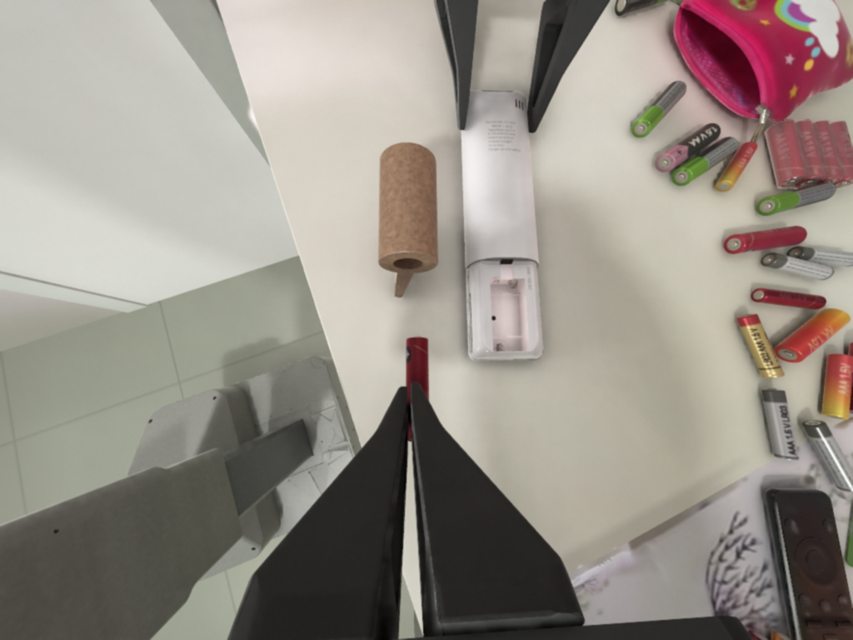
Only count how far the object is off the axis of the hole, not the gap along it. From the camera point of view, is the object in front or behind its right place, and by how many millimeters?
Behind, 3.8 mm
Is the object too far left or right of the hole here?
right
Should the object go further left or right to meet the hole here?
left
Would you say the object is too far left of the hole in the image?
No
